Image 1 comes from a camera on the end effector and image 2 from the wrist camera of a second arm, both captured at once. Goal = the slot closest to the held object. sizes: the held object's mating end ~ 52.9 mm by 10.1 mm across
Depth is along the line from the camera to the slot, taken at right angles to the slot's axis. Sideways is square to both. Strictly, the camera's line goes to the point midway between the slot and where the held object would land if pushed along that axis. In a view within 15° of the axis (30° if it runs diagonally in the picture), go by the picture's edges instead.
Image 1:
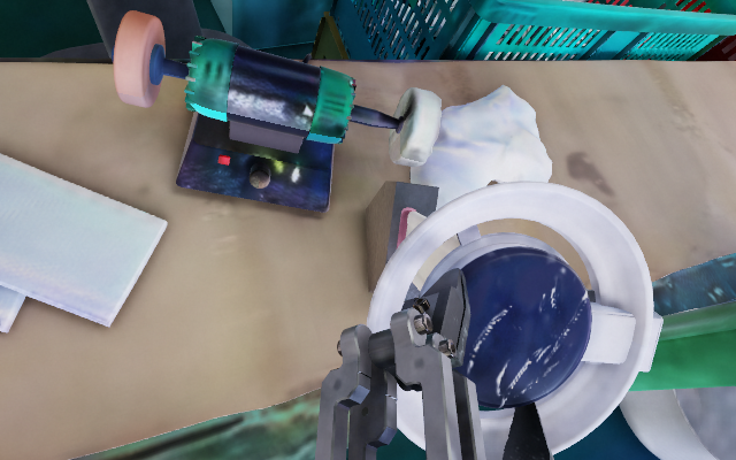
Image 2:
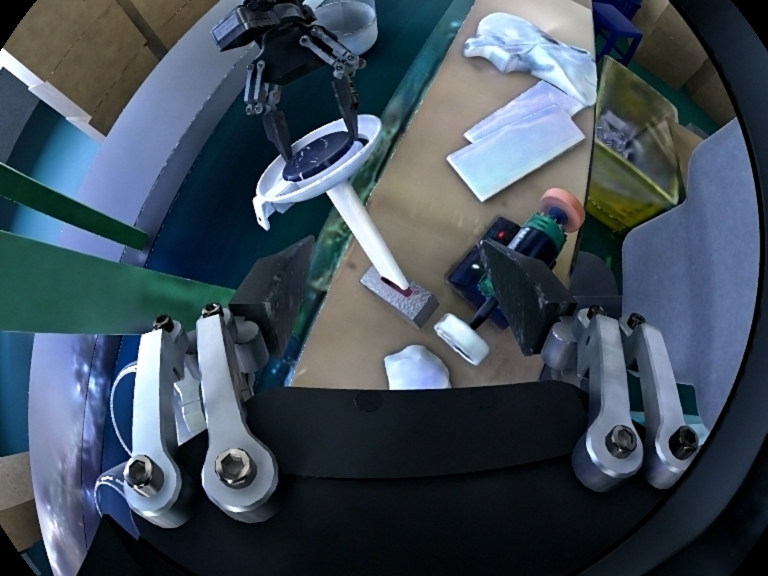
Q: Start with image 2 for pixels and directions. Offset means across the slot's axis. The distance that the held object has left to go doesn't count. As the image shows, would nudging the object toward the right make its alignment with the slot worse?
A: Yes
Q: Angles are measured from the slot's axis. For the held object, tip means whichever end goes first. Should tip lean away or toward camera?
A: away
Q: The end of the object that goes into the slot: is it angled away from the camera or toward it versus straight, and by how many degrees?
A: Toward the camera, 6°
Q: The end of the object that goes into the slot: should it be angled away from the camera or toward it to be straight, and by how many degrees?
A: Away from the camera, 6°
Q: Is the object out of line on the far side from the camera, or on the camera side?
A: On the camera side, 1.9 mm.
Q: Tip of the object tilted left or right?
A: Left
